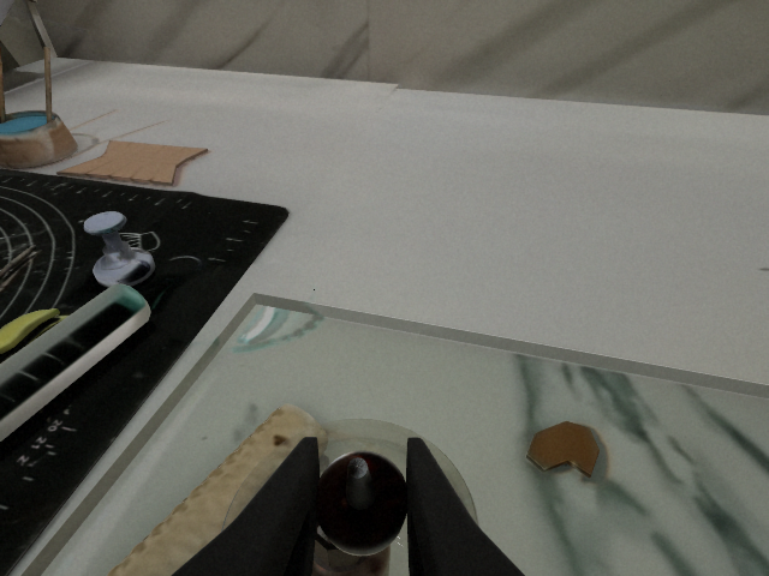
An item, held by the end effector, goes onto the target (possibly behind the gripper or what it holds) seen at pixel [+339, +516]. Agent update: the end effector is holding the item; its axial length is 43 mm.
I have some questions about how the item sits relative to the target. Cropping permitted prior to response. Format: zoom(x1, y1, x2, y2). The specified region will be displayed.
zoom(180, 250, 480, 550)
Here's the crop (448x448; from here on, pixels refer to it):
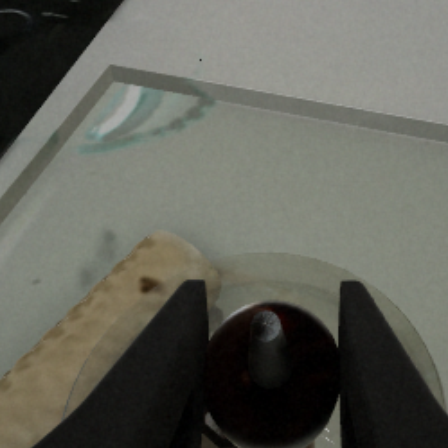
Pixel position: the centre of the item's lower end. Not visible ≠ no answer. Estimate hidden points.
[273, 386]
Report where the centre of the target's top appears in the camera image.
[238, 398]
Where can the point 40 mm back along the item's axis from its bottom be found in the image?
[265, 330]
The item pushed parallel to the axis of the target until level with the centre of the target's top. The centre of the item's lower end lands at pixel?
[273, 393]
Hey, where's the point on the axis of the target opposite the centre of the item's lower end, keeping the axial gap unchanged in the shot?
[237, 391]
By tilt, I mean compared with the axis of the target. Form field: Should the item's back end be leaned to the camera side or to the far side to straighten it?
The back end should be leaned 17° to the far side.
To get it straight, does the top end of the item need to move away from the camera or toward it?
Away
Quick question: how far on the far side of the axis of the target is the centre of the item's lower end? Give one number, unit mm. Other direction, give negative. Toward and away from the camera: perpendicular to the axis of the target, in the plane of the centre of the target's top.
0.0
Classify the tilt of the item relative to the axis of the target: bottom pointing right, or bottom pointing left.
Right
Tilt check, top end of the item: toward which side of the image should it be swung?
Right
